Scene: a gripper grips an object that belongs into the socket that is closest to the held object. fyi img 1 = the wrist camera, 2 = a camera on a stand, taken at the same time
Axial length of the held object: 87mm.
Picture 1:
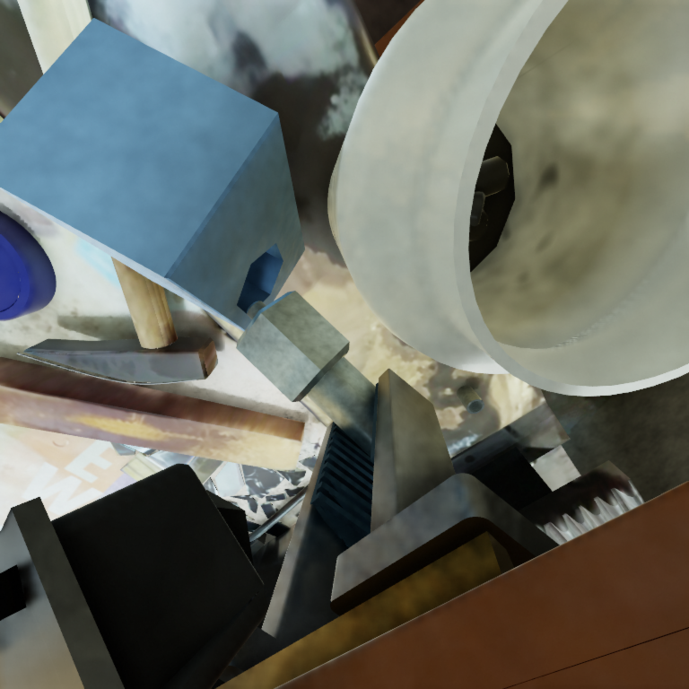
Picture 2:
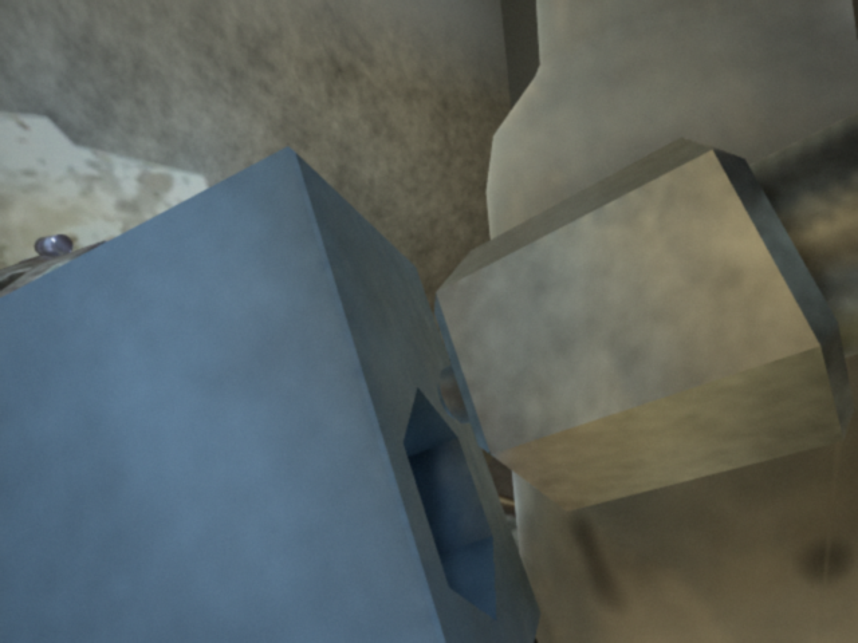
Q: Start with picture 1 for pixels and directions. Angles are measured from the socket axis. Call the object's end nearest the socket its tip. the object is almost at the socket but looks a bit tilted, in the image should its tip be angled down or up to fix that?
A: its tip should be angled down.

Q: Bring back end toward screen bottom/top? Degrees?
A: Toward screen top, 15°

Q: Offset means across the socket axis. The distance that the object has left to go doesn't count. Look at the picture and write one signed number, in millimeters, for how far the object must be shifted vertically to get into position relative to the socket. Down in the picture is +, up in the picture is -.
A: -11.3 mm

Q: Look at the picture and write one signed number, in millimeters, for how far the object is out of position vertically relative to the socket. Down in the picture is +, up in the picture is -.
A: +11.3 mm

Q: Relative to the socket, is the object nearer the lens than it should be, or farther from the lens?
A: Nearer

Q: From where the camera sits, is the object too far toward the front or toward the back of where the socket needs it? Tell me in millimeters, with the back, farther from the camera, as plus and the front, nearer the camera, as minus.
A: -14.7 mm

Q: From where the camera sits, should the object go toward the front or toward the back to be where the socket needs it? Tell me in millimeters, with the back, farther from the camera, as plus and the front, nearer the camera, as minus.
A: +14.7 mm
